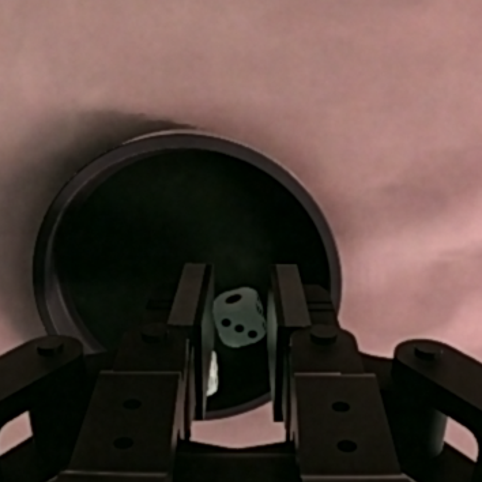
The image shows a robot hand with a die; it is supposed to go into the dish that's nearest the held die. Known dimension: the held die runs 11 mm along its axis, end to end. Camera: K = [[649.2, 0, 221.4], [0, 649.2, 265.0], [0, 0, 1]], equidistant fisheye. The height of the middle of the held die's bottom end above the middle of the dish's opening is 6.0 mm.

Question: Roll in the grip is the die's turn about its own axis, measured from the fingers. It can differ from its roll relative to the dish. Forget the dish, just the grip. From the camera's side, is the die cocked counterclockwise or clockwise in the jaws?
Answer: counterclockwise
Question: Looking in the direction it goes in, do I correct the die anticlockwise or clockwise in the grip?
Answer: clockwise
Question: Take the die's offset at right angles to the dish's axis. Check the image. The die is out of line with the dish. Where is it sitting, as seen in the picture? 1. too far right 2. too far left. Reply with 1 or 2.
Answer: 1
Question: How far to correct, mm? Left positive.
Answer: 15.0 mm
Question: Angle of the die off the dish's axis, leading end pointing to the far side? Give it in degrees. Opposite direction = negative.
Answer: -5
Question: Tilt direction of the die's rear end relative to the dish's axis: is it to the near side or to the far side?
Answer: far side
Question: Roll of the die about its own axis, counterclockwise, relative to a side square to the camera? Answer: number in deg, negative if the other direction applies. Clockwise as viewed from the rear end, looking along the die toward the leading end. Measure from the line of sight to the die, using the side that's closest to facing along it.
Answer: 20
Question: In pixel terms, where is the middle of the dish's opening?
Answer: (183, 291)
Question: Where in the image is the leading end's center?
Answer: (240, 306)
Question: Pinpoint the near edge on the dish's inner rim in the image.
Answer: (202, 148)
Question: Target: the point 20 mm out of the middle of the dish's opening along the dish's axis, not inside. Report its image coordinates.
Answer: (175, 325)
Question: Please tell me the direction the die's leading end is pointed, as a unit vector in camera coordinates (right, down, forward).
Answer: [0.05, -0.44, 0.90]
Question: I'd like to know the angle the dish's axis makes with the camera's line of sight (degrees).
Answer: 25
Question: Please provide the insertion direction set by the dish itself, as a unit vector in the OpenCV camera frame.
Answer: [0.05, -0.37, 0.93]
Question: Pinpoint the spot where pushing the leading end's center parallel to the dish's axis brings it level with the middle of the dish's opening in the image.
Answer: (241, 296)
